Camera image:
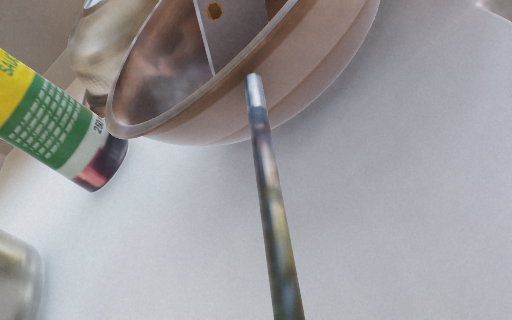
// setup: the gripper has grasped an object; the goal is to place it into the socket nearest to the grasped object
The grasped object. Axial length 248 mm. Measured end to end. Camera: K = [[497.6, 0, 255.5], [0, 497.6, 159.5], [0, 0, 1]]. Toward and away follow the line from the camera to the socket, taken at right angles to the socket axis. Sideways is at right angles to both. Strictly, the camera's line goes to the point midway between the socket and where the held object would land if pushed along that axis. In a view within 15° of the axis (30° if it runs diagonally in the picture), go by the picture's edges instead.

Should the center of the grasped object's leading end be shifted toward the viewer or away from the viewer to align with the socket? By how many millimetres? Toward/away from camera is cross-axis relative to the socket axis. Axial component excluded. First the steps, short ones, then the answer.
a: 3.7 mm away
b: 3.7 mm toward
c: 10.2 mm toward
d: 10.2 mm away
Leading end at (252, 81), socket at (214, 11)
Gap along the axis ≈ 95.9 mm
Pushed straight in, it lands at (217, 17)
Its miss has a component of 6.4 px away from the viewer
Scale that way ≈ 1.75 px/mm
Offset = 6.4 / 1.75 = 3.7 mm
Final answer: b
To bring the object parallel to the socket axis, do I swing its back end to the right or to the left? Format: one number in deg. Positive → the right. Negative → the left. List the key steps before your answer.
Leading end at (252, 81)
50 mm back along its center line: (262, 145)
If it were straight, that would be at (285, 140)
The difference has a component of 22.5 px to the left
At about 3.07 px/mm, that's 22.5 / 3.07 = 7.3 mm
Its back end leans asin(7.3 / 50) = 8° that way, so its leading end points to the right
Final answer: 8
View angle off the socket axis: 17 degrees
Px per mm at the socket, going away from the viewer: 1.8
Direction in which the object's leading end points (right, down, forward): [-0.07, -0.55, 0.83]
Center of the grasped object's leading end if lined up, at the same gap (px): (249, 73)
